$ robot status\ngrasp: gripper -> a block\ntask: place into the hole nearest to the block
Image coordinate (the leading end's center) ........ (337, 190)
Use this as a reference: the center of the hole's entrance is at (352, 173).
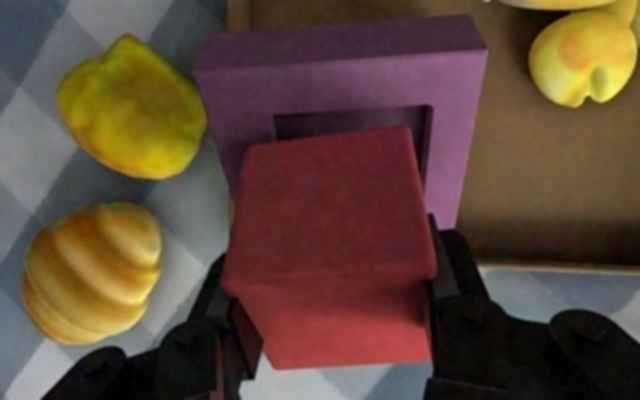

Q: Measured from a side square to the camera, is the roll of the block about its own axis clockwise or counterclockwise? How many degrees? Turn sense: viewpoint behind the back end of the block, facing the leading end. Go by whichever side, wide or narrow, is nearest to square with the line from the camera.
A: Counterclockwise, 7.4 degrees

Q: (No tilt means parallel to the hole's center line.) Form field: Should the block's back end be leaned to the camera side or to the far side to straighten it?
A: The back end should be leaned 1.9° to the camera side.

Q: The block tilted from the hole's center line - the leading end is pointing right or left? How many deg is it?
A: Left, 0.1 degrees

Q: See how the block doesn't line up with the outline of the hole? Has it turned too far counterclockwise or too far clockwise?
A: counterclockwise

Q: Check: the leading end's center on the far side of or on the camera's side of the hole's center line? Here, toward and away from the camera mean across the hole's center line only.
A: Far side

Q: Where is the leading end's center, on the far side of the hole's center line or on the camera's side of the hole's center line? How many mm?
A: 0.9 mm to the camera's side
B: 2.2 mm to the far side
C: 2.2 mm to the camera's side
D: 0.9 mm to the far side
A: B
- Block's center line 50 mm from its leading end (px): (340, 326)
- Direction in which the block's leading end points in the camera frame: [0.01, -0.73, 0.68]
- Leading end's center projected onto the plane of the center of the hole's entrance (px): (336, 178)
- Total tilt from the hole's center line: 1.9 degrees
